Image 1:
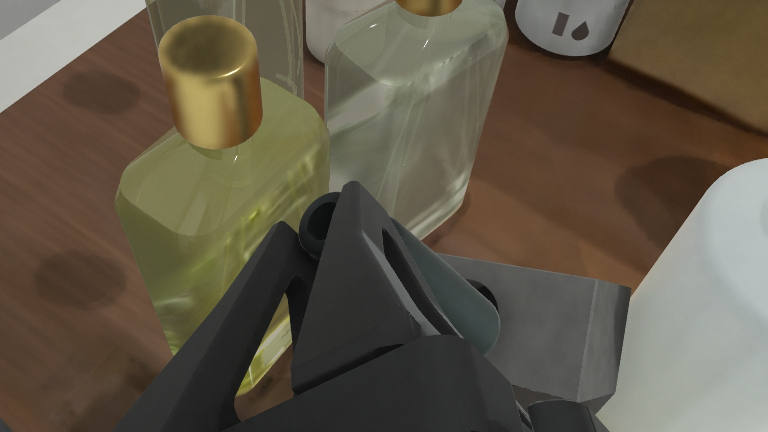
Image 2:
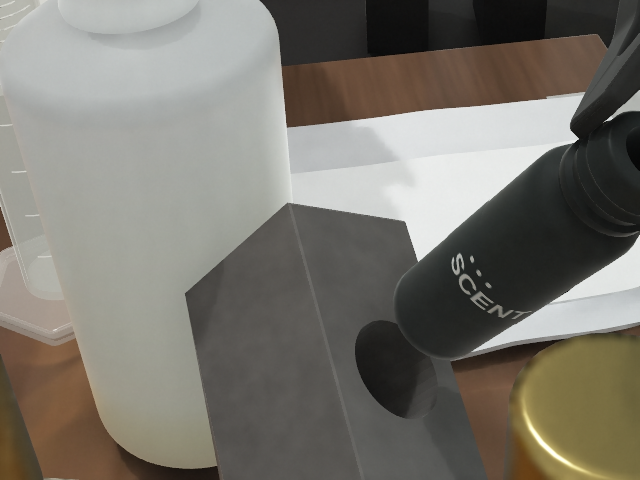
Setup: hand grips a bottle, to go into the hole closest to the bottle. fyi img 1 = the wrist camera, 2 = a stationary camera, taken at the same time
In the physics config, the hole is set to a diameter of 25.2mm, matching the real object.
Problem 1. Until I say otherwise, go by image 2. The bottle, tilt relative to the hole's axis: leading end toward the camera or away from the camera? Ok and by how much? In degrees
away, 19 degrees

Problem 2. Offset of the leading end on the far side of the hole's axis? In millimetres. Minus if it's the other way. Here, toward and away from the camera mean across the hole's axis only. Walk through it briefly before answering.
Image 2: leading end at (436, 313), hole at (397, 368)
Image 1: leading end at (468, 331), hole at (464, 315)
Let g be the gap along the axis, d the offset away from image 2's camera, and s the offset downward in image 2
s ≈ -5.8 mm
In image 2 it looks 14.5 mm out along the axis: 0.76 g + 0.65 d + 0.01 s = 14.5
In image 1 it looks 4.9 mm across the axis (down is positive): 0.96 d + 0.29 s = 4.9
Solving: g = 13.3 mm, d = 6.9 mm
=> 6.9

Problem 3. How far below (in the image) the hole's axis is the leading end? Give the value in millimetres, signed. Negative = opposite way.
-5.8
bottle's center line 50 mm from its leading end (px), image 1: (389, 270)
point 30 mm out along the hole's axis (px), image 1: (425, 313)
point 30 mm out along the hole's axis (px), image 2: (486, 312)
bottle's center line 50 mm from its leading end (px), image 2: (552, 227)
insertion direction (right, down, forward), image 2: [-0.59, 0.49, 0.64]
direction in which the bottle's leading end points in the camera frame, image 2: [-0.35, 0.39, 0.85]
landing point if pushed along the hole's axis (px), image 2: (399, 337)
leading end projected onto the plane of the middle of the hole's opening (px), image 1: (484, 331)

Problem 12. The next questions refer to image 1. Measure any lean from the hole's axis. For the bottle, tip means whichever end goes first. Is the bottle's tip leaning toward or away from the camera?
It's leaning toward the camera.

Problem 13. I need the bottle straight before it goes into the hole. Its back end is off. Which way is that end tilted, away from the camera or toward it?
Away from the camera.

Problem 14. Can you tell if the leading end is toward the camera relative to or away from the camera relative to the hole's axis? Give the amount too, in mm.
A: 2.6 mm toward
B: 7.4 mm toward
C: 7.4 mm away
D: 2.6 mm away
B

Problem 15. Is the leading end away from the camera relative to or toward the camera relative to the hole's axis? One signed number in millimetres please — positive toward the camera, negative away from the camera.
7.4
